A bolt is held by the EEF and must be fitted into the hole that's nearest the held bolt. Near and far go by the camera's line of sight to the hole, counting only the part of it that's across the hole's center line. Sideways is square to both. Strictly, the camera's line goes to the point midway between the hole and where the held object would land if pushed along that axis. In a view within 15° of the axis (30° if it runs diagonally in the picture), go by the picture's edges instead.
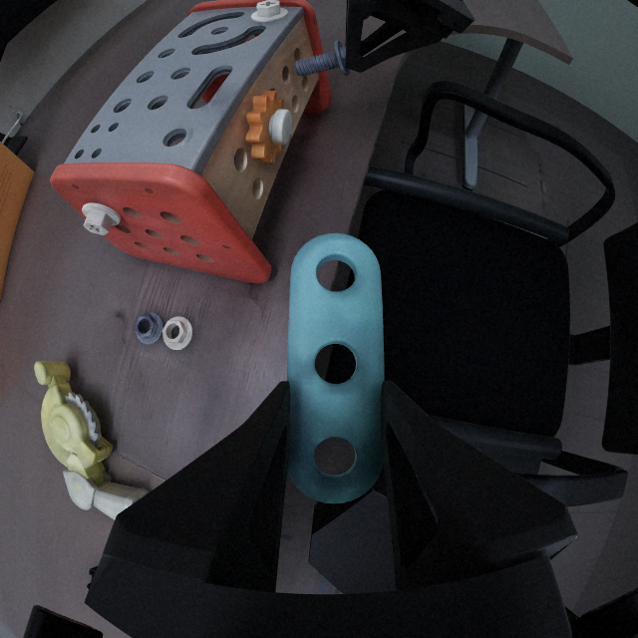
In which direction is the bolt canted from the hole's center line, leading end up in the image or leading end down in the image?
down
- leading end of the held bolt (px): (297, 68)
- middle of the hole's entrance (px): (286, 75)
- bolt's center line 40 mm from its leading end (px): (342, 57)
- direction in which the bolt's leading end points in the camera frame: [-0.93, 0.01, 0.36]
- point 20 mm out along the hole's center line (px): (308, 74)
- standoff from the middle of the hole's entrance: 8.5 mm
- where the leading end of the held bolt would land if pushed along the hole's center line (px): (287, 69)
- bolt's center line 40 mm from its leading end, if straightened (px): (343, 67)
